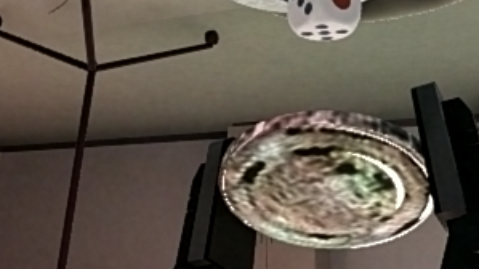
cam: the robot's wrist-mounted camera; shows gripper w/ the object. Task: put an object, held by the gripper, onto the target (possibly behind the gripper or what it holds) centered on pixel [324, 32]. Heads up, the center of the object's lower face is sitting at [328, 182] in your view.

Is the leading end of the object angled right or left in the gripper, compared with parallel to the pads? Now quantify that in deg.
Unclear from this view: probably between 7° left and 21° right. A closer look or another angle would help.

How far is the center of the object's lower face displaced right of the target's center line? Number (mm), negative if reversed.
0

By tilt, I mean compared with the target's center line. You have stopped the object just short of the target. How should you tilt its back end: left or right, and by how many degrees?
Right, 2°

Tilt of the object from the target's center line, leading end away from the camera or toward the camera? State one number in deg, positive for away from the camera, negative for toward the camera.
31

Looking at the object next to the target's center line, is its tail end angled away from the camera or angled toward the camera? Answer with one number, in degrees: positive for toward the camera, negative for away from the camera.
31

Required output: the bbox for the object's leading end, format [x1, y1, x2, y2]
[220, 110, 438, 237]

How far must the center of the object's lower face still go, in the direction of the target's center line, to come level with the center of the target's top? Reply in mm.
44 mm

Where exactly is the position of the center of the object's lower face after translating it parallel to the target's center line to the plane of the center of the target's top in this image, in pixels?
[324, 33]
